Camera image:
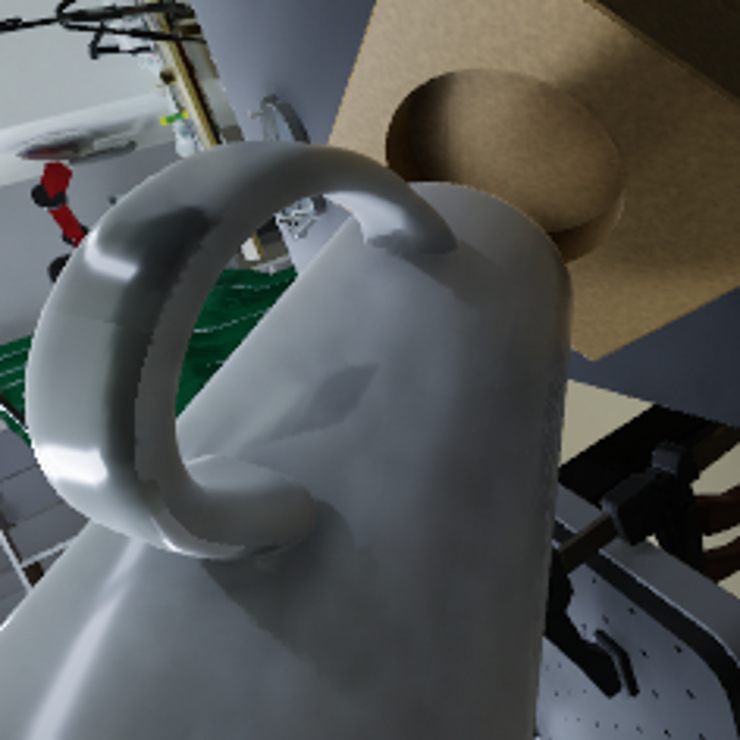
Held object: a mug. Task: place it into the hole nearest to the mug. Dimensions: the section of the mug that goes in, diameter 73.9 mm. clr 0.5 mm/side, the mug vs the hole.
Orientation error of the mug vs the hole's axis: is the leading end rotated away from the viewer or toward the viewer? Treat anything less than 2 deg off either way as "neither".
Away
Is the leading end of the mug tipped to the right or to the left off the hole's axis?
Left
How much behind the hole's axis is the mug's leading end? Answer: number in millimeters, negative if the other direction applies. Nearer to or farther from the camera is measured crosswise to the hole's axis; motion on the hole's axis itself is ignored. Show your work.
Leading end at [451, 283], hole at [496, 183]
Gap along the axis ≈ 29.7 mm
Pushed straight in, it lands at [482, 218]
Its miss has a component of 36.9 px away from the viewer
Scale that way ≈ 2.26 px/mm
Offset = 36.9 / 2.26 = 16.3 mm
=> +16.3
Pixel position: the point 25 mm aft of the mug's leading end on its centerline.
[426, 342]
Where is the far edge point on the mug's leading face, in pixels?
[419, 350]
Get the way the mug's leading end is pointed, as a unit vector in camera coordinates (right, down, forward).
[0.32, -0.64, 0.70]
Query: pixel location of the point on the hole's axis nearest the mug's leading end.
[463, 251]
